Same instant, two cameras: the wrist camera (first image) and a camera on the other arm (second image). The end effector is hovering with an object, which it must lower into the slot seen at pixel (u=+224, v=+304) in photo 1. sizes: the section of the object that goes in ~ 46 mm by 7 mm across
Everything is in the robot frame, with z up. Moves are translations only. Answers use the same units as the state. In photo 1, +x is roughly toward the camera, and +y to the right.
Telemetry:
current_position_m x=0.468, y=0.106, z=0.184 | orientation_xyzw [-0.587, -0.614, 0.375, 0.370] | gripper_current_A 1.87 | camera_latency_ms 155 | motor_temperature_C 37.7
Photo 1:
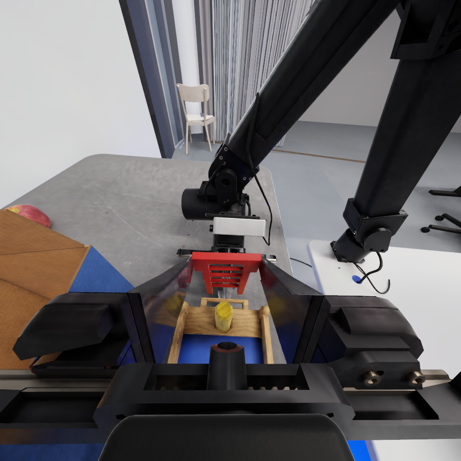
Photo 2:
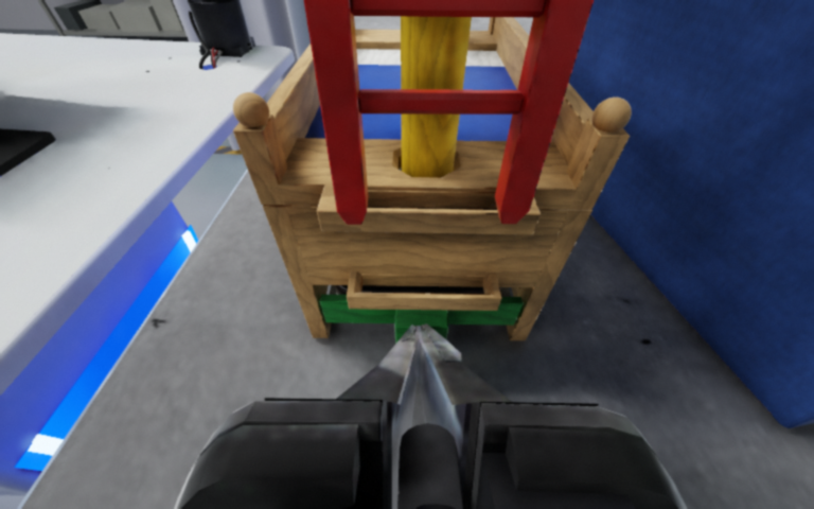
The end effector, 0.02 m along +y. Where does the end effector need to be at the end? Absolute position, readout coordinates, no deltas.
x=0.468, y=0.126, z=0.184
